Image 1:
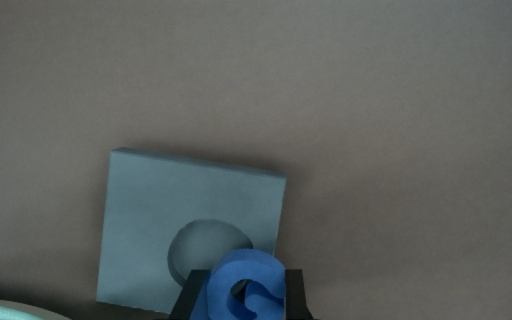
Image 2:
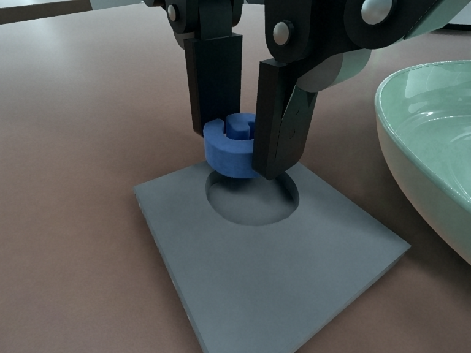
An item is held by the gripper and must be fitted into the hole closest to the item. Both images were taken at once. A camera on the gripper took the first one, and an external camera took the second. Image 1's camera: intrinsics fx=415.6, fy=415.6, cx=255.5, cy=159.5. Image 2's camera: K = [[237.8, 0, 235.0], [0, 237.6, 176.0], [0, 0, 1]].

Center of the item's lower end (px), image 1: (248, 283)
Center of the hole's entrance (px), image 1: (210, 258)
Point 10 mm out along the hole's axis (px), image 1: (206, 268)
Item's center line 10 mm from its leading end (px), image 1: (246, 295)
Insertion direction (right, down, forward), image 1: [0.06, -0.15, 0.99]
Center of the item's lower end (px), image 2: (241, 155)
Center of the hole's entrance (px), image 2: (250, 189)
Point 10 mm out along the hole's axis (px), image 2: (252, 168)
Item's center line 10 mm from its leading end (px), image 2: (242, 135)
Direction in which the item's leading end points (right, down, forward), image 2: [-0.01, 0.76, 0.65]
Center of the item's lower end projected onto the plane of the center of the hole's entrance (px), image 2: (241, 159)
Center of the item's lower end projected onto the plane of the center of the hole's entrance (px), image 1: (248, 280)
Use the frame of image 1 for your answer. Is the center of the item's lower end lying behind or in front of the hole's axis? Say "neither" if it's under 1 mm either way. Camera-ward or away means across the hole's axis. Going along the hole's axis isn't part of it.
Behind
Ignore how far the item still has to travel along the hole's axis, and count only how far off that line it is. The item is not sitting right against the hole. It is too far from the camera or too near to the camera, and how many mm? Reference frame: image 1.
Too far from the camera, by 4.6 mm.
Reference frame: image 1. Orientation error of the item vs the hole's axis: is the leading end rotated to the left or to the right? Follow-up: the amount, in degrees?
Left, 1°
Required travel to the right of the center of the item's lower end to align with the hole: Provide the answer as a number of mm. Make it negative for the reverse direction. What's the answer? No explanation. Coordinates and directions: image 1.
-17.8
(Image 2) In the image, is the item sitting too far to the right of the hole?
No
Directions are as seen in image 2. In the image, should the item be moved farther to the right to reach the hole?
Yes
